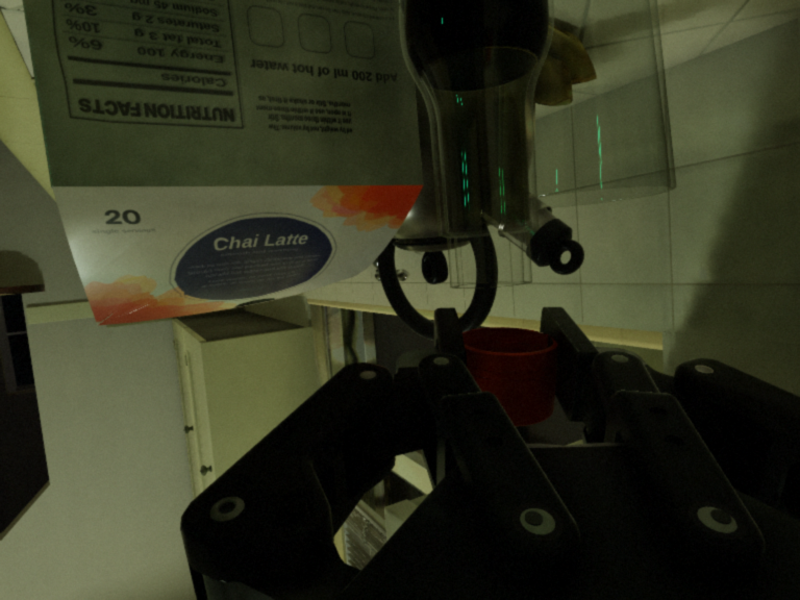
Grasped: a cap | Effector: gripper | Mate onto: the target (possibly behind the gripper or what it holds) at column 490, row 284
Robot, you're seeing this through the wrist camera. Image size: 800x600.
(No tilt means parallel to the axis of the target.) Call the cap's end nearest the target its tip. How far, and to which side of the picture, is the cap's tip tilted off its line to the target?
4° to the right

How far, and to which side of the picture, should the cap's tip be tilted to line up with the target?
4° to the left

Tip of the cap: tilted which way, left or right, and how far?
4° to the right

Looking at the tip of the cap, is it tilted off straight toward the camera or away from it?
Toward

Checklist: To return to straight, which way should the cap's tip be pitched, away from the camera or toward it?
The tip should be pitched 5° away from the camera.

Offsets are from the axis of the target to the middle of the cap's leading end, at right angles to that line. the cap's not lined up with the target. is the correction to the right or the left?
to the left
